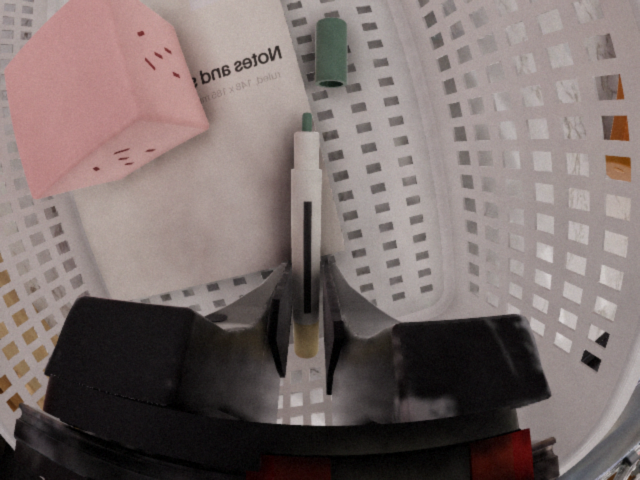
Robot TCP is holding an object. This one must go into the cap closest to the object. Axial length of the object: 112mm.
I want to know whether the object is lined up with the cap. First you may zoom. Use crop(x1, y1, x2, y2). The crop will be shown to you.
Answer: crop(230, 20, 390, 180)
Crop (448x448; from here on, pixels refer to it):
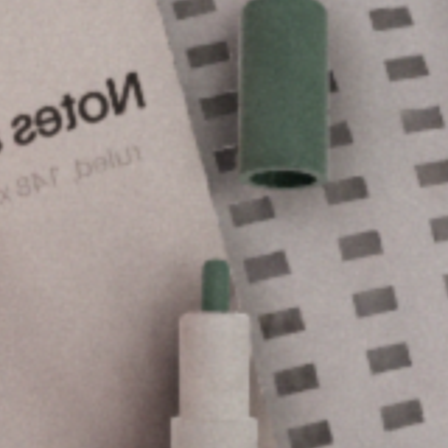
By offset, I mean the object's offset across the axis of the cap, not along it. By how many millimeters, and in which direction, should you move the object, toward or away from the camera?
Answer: 8.7 mm away from the camera
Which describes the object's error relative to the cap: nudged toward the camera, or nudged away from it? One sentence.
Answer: It's nudged toward the camera.
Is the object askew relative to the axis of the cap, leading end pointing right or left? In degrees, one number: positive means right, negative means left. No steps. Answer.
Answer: 0
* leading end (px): (216, 258)
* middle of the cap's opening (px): (283, 179)
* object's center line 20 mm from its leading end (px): (214, 397)
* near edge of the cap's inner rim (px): (284, 170)
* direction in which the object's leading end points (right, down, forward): [0.02, -0.95, -0.31]
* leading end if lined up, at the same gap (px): (282, 268)
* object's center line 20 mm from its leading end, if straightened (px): (214, 397)
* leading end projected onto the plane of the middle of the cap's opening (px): (217, 163)
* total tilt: 4 deg
